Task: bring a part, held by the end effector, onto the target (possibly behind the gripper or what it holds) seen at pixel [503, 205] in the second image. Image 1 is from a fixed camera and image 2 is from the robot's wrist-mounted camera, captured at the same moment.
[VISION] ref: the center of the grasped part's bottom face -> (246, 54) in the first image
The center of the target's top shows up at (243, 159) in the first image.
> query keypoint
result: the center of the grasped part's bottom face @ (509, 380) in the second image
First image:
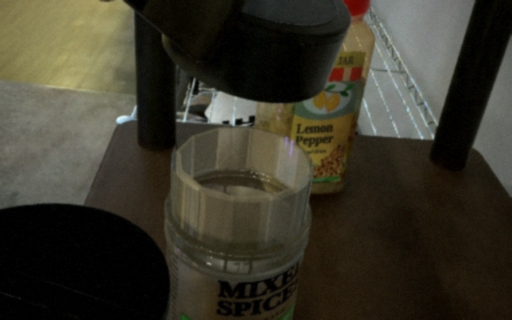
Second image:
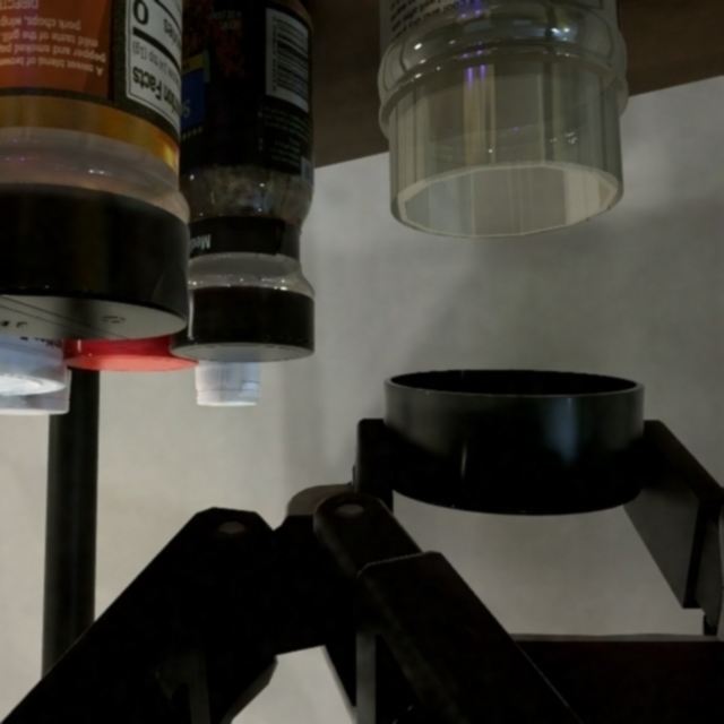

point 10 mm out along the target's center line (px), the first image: (245, 135)
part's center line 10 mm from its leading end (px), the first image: (255, 26)
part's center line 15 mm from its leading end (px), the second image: (508, 449)
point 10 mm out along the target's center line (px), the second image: (505, 249)
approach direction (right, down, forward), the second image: [-0.01, -0.99, 0.13]
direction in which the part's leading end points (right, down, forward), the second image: [0.00, -1.00, -0.08]
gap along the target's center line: 39 mm
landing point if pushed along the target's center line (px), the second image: (502, 203)
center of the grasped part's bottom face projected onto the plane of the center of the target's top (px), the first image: (237, 158)
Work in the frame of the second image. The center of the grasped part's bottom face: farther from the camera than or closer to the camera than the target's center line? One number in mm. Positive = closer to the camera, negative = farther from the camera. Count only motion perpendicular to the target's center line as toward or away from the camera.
2
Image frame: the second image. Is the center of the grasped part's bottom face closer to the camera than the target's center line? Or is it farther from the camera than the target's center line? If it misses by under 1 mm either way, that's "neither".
closer
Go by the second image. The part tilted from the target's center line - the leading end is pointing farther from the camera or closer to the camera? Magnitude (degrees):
11.7 degrees closer
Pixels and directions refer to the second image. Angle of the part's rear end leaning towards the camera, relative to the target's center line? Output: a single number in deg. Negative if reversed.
-11.7
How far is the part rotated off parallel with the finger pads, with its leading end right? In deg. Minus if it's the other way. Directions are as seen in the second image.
-0.2
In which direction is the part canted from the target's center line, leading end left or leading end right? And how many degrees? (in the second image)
3.1 degrees right
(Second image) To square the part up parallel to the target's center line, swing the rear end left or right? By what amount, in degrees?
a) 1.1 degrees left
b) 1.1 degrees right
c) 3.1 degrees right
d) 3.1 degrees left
c
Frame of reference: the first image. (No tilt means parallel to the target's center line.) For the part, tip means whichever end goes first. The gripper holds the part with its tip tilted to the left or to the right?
The tip is tilted to the left.
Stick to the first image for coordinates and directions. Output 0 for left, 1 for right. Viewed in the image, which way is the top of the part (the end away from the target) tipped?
1
